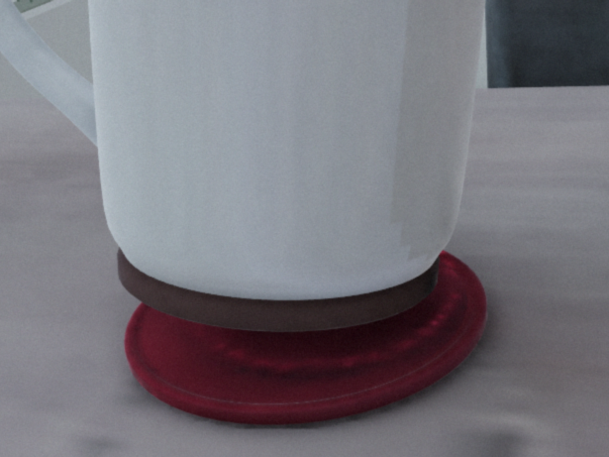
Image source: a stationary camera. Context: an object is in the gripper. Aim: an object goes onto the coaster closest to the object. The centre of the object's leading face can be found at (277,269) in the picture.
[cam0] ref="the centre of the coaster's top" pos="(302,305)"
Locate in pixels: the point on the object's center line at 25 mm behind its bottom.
(279,167)
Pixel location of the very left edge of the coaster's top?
(122,331)
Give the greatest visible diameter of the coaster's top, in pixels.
368
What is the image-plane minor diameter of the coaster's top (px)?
175
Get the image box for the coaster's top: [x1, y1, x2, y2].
[123, 229, 487, 410]
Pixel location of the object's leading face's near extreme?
(288,333)
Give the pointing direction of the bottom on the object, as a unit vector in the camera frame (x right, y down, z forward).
[-0.01, 0.93, 0.36]
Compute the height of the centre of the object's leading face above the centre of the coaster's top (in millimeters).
11
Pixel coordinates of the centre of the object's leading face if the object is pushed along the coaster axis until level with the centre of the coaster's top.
(283,308)
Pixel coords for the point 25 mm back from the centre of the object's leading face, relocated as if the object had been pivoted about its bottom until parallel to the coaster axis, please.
(263,171)
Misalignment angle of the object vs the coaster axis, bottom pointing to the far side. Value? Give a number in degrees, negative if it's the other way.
-6
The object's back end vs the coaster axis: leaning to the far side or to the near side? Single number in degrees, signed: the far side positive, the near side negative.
6
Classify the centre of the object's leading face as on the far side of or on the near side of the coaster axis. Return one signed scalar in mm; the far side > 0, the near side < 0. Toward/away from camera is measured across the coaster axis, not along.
0
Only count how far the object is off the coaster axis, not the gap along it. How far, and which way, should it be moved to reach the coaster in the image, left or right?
5 mm right
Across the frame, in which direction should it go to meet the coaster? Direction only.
right
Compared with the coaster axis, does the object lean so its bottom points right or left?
Left
